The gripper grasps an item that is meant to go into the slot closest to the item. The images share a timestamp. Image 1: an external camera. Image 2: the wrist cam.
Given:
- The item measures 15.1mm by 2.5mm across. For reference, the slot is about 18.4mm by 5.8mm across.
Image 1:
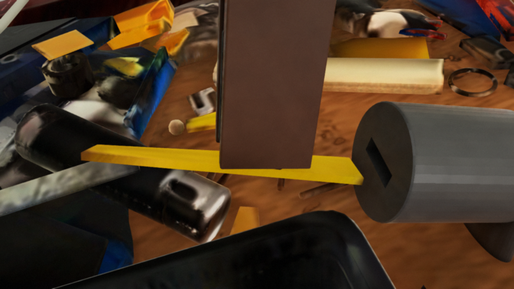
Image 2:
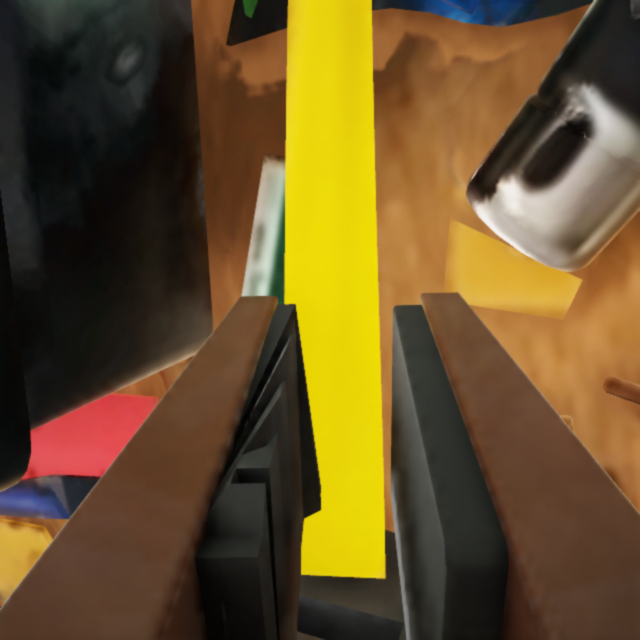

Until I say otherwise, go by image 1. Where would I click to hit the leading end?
[355, 170]
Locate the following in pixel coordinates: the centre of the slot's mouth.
[378, 161]
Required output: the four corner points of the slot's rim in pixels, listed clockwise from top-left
[371, 136], [392, 175], [385, 188], [365, 149]
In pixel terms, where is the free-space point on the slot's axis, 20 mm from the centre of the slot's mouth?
[320, 160]
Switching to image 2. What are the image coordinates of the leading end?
[333, 569]
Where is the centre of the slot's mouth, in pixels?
[337, 623]
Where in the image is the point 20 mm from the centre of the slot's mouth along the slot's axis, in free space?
[324, 522]
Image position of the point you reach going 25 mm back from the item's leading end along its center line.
[333, 431]
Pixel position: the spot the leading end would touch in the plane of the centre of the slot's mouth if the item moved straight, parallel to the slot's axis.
[337, 603]
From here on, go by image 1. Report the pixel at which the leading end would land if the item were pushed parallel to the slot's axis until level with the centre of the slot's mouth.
[375, 171]
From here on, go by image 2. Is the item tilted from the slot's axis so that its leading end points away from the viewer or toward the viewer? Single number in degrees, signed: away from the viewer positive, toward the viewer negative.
1
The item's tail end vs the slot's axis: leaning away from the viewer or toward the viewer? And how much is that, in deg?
1 deg toward
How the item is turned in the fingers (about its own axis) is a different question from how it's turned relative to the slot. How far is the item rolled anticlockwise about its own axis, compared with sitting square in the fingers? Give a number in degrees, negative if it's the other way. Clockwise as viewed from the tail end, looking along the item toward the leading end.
-1
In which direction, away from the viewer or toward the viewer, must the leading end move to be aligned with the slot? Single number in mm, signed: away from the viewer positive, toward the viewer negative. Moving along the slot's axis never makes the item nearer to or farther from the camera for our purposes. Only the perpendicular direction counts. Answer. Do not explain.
-3
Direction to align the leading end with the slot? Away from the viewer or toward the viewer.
toward
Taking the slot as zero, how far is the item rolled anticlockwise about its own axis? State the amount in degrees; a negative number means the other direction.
18
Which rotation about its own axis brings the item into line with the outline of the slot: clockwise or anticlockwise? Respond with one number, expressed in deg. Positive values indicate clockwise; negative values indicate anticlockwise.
18
